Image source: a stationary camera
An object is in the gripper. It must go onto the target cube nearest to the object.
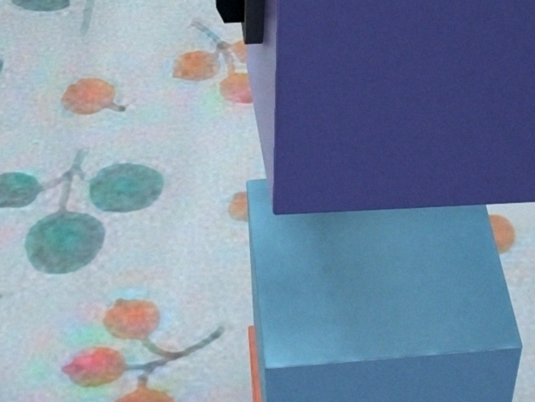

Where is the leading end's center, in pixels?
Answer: [390, 129]
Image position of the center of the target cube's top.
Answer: [376, 257]
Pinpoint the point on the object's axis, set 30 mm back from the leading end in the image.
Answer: [398, 31]
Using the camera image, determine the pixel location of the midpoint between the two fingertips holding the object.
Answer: [397, 13]
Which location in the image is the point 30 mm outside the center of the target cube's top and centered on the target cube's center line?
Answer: [379, 185]
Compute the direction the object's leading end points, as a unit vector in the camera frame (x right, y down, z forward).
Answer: [0.00, 0.79, 0.62]
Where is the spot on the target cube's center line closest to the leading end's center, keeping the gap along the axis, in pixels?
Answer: [380, 157]
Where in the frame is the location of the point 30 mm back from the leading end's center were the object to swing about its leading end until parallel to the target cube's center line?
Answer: [395, 44]
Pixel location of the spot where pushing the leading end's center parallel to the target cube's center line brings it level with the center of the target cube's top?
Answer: [385, 230]
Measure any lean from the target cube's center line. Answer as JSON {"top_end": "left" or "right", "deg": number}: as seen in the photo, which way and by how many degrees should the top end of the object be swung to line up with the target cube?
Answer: {"top_end": "left", "deg": 2}
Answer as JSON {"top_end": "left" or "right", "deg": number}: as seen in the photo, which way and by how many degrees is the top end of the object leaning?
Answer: {"top_end": "right", "deg": 2}
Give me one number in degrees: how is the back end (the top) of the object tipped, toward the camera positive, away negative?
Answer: -11°
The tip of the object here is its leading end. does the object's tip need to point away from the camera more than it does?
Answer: yes
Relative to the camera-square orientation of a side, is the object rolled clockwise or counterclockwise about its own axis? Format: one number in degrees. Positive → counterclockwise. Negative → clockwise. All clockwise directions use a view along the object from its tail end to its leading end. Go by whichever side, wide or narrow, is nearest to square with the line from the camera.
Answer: 13
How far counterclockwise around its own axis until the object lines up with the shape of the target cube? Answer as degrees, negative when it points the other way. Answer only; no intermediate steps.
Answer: -1
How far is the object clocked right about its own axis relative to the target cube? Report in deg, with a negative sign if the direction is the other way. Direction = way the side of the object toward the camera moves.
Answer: 1
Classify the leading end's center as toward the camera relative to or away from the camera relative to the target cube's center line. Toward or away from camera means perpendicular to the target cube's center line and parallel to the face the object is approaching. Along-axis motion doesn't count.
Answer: away
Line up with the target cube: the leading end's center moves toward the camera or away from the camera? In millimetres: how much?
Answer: toward, 10.5 mm
